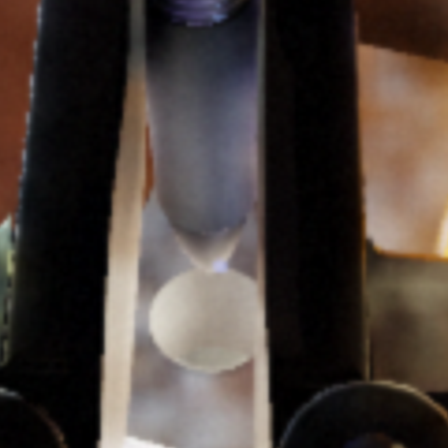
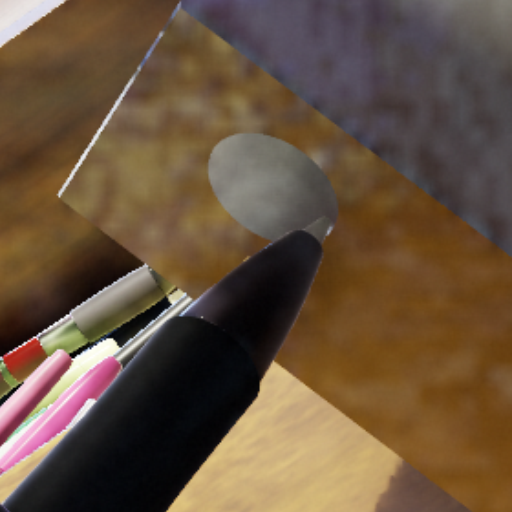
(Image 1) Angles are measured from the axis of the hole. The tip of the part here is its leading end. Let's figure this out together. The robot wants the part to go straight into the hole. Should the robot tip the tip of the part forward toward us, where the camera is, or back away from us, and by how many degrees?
Forward toward us, 4.6 degrees.
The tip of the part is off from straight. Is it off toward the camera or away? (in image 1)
away
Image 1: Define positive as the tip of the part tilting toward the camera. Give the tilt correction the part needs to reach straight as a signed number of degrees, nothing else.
4.6
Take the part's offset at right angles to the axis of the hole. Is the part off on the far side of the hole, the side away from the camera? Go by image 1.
Yes
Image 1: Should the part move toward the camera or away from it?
toward
